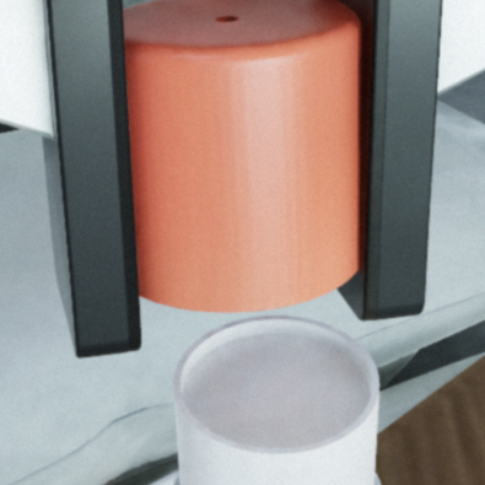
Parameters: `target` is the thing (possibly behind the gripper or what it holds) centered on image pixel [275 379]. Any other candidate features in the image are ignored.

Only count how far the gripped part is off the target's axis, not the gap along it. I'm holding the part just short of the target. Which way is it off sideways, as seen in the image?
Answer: Left.

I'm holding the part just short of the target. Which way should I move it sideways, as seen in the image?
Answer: Right.

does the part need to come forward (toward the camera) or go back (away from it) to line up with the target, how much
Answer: forward, 3 mm

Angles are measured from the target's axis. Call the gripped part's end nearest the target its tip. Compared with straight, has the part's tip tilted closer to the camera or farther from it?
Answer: Closer to the camera.
